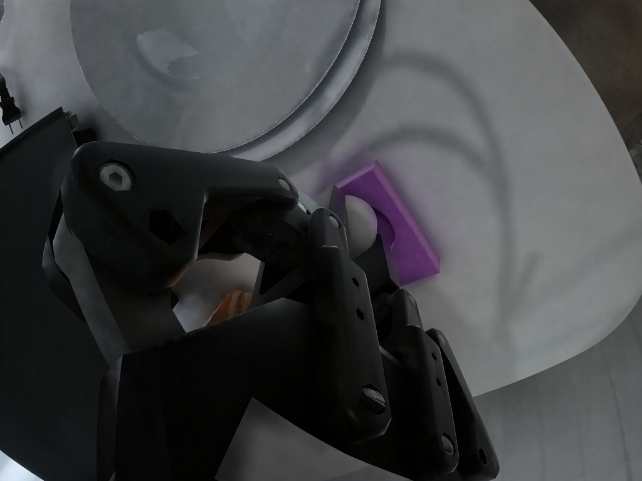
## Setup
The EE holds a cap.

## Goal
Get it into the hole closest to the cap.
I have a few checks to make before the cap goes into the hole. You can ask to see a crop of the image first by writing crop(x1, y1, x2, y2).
crop(270, 120, 450, 300)
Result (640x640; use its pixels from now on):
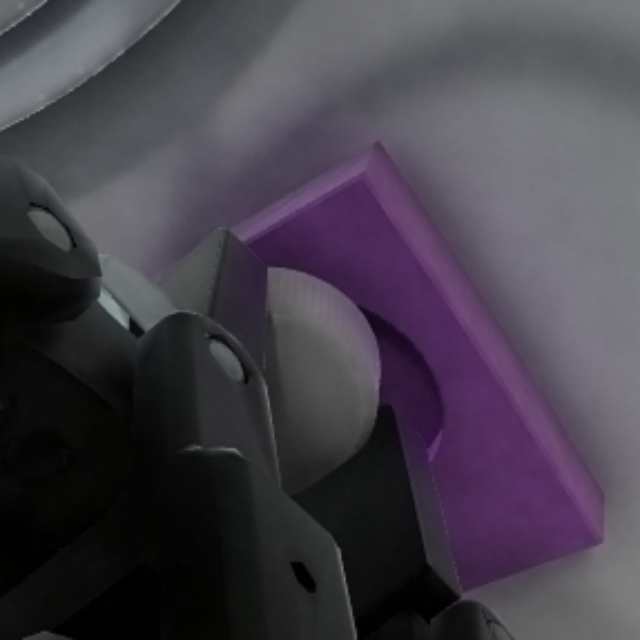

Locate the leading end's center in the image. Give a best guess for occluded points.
[267, 367]

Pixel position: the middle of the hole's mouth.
[317, 408]

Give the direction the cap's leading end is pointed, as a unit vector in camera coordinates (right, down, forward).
[0.11, -0.56, 0.82]

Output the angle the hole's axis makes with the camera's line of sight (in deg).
35°

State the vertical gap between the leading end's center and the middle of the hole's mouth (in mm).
5 mm

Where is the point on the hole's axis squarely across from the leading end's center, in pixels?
[309, 427]

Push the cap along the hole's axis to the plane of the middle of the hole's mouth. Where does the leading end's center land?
[276, 349]

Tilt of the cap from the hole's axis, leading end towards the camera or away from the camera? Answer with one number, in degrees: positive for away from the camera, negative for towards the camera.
5

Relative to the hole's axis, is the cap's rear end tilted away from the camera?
no

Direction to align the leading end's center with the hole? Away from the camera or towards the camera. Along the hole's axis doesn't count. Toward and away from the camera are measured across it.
away
